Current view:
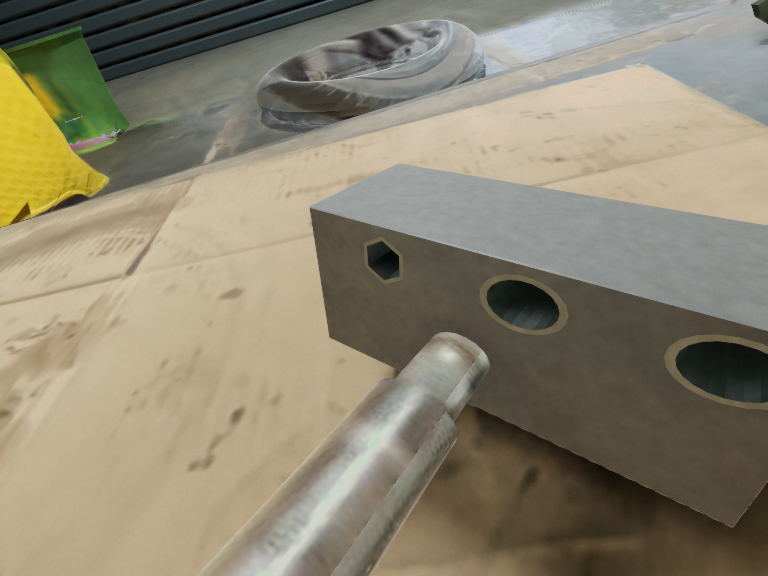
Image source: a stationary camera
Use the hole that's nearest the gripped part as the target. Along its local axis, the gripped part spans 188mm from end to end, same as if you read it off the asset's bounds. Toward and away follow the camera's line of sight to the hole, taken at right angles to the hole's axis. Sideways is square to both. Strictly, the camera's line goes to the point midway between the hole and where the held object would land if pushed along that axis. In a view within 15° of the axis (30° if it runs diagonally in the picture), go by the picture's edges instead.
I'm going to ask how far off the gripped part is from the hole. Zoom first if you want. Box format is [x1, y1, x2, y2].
[280, 156, 700, 576]
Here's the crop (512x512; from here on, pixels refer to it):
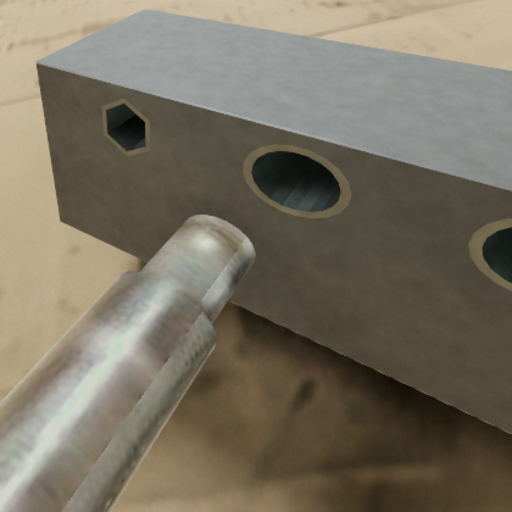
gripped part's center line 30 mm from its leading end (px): (101,389)
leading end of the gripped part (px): (219,240)
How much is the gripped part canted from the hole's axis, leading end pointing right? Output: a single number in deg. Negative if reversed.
-1
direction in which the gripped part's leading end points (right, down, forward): [0.58, -0.48, 0.66]
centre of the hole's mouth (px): (293,181)
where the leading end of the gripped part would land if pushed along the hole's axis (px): (285,161)
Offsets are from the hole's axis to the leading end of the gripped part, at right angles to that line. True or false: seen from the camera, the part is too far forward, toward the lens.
True
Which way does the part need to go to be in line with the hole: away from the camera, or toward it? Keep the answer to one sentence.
It needs to go away from the camera.
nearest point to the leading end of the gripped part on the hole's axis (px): (231,264)
